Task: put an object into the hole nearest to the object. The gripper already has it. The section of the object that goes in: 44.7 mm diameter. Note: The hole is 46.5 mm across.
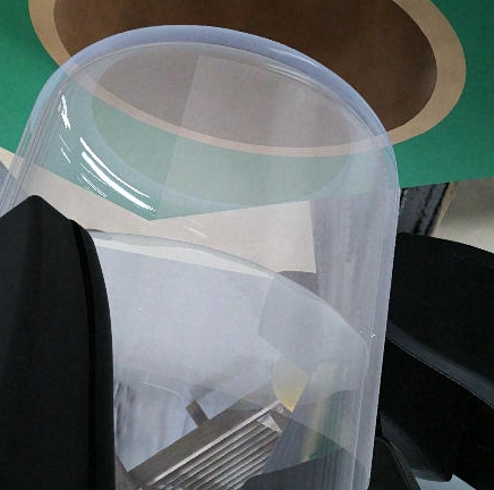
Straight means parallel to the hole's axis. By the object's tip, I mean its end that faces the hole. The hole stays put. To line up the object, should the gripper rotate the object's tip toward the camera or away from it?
Rotate the tip 11° toward the camera.

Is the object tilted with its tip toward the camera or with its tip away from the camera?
It's tilted 11° with its tip away from the camera.

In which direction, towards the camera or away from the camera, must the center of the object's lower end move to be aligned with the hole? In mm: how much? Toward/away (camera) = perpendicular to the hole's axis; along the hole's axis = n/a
4 mm towards

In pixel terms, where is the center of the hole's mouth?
(239, 63)

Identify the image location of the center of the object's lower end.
(217, 133)

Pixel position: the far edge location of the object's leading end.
(199, 212)

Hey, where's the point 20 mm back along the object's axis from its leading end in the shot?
(183, 275)

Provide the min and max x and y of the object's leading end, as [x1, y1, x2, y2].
[61, 14, 384, 219]

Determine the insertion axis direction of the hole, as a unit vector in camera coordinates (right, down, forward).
[0.22, -0.94, 0.27]

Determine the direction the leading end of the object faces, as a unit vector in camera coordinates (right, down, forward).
[0.22, -0.86, 0.46]

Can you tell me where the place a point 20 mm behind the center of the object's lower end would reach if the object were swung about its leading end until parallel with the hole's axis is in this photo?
(182, 286)

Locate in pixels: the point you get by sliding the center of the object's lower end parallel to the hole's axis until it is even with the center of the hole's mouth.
(230, 76)

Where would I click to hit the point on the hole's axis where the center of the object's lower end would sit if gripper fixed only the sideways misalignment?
(225, 122)
